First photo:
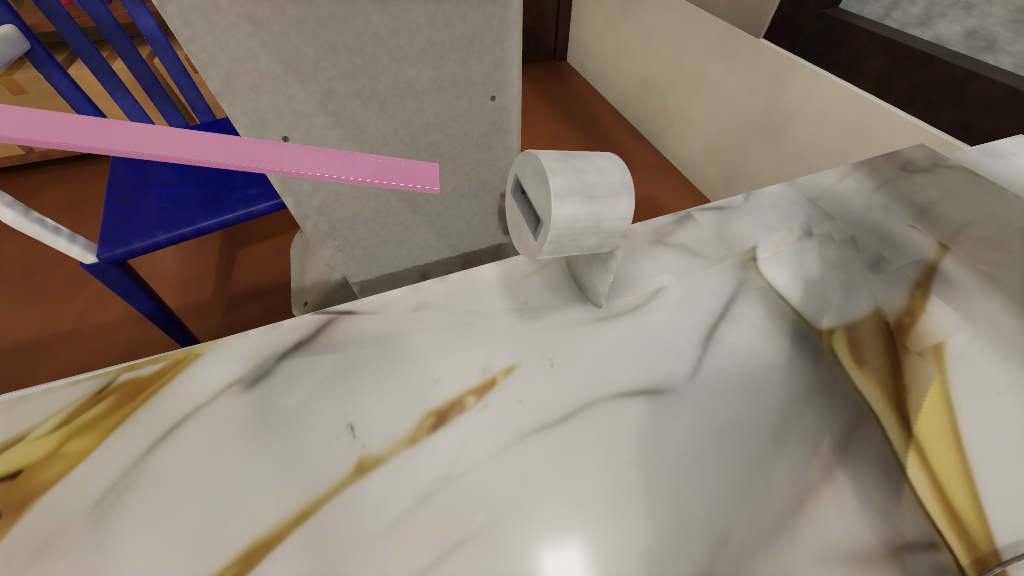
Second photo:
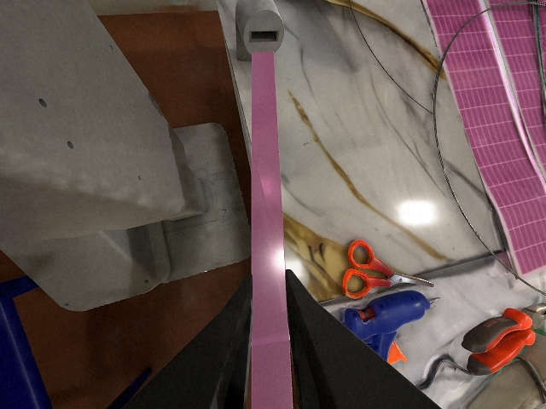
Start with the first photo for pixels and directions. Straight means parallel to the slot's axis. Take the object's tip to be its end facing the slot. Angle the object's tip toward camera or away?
away

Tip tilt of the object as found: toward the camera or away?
As found, the tip is tilted 11° toward the camera.

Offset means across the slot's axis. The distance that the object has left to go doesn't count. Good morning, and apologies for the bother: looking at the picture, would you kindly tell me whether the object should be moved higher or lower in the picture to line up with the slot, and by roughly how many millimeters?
Lower, by 10.7 mm

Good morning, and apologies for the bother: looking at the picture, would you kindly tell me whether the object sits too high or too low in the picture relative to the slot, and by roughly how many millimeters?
Too high, by 10.7 mm

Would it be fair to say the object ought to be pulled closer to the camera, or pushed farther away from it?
pulled

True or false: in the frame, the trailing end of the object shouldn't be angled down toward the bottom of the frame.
False

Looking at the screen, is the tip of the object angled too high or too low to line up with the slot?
Too low
